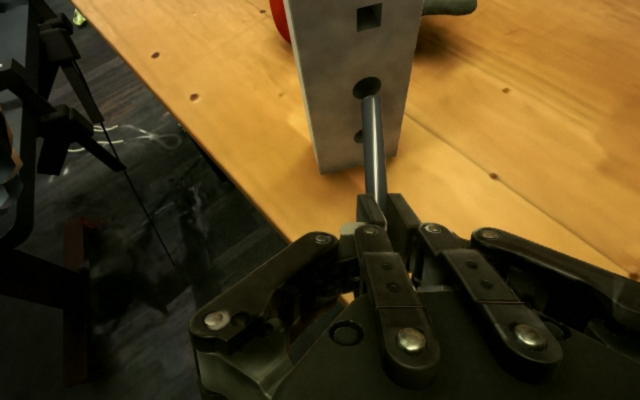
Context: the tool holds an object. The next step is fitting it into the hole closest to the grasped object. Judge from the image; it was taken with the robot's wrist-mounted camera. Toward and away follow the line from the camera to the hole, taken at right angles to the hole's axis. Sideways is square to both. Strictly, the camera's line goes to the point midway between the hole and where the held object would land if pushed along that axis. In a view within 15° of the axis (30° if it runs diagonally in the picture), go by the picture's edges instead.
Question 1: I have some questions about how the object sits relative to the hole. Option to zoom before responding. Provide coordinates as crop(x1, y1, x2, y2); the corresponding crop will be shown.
crop(300, 50, 440, 190)
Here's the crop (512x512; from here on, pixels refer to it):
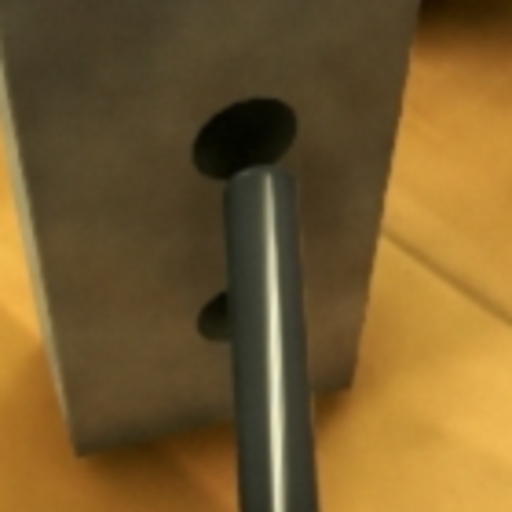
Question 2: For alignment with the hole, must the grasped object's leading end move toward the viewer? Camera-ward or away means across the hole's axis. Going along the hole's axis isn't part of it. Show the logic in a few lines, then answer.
Leading end at (260, 178), hole at (244, 140)
Gap along the axis ≈ 11.3 mm
Pushed straight in, it lands at (238, 125)
Its miss has a component of 16.0 px toward the viewer
Scale that way ≈ 4.42 px/mm
Offset = 16.0 / 4.42 = 3.6 mm
So: no
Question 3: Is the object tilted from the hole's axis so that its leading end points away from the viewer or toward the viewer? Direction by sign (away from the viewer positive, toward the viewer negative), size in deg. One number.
-9
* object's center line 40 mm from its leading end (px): (276, 429)
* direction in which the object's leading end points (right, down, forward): [-0.02, -0.97, 0.25]
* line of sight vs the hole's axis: 48°
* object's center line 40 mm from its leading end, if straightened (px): (347, 390)
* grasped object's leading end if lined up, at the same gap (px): (266, 193)
